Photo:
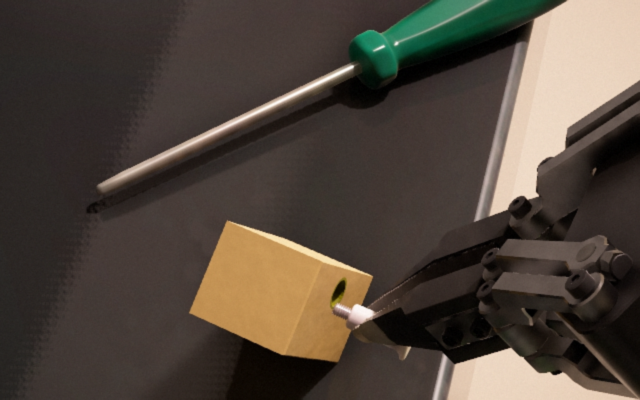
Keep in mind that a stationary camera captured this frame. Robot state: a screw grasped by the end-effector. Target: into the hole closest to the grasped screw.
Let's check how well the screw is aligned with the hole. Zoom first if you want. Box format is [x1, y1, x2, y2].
[290, 230, 400, 340]
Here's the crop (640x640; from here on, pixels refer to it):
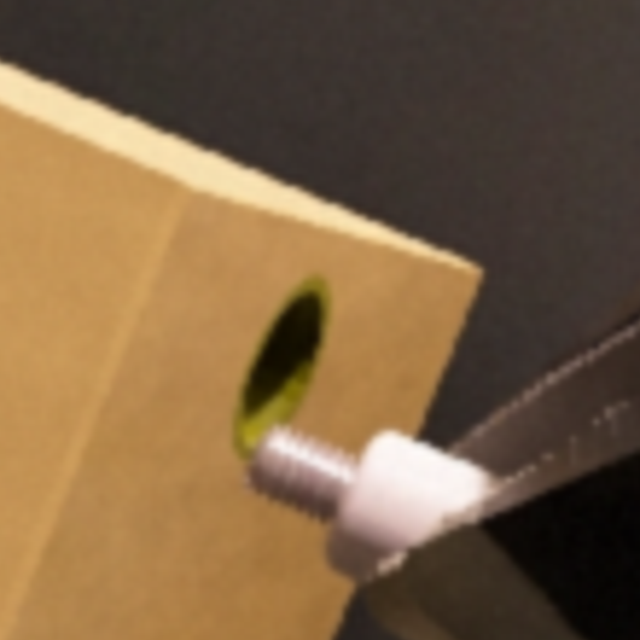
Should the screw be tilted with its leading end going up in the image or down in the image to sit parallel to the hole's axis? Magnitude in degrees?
1° down
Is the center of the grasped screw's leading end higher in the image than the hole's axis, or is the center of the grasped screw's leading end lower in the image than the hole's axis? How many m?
0.0042 m lower
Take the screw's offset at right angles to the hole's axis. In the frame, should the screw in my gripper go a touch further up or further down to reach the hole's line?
up
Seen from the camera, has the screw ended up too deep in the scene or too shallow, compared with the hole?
Too shallow
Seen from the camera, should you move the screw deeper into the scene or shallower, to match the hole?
Deeper
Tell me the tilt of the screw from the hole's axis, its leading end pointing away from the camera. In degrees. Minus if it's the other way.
-13
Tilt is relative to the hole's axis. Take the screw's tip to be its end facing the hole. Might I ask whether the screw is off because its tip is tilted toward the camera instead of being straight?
Yes
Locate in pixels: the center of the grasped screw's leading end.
(254, 452)
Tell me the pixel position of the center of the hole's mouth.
(282, 368)
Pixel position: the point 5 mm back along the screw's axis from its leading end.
(350, 496)
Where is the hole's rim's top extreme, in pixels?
(315, 291)
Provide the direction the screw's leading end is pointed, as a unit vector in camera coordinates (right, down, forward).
[-0.91, -0.40, 0.14]
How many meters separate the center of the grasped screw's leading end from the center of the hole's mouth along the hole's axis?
0.0040 m
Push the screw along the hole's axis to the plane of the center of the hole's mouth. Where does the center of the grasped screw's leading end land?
(182, 421)
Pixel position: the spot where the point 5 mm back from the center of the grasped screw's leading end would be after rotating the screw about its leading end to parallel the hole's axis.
(346, 493)
